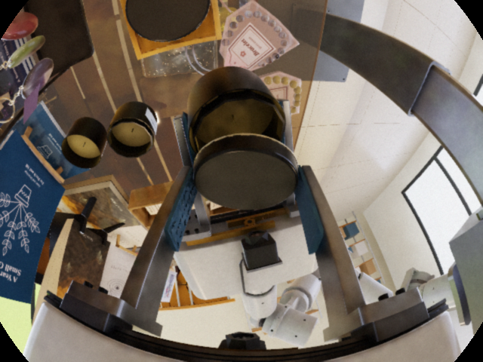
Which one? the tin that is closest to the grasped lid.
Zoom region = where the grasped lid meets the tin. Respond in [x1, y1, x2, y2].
[150, 80, 320, 250]
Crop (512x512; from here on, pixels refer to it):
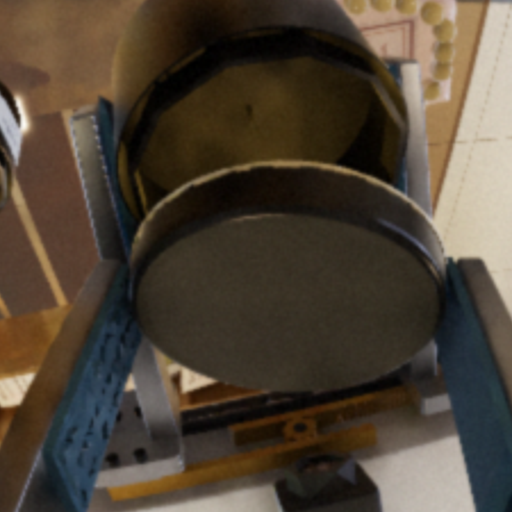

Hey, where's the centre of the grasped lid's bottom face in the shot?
[288, 281]

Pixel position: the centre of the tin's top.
[272, 177]

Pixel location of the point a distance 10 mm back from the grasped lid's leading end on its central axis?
[287, 320]

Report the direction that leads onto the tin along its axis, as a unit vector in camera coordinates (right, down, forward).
[-0.23, -0.78, 0.58]

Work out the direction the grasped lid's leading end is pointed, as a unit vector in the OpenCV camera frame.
[0.03, -0.81, 0.58]

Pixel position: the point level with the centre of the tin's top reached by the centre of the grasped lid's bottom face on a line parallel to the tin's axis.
[273, 235]

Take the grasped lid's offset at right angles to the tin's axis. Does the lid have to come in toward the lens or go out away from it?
in

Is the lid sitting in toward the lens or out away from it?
out

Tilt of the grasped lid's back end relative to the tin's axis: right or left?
Left

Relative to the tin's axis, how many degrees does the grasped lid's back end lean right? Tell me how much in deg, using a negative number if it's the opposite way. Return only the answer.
-15
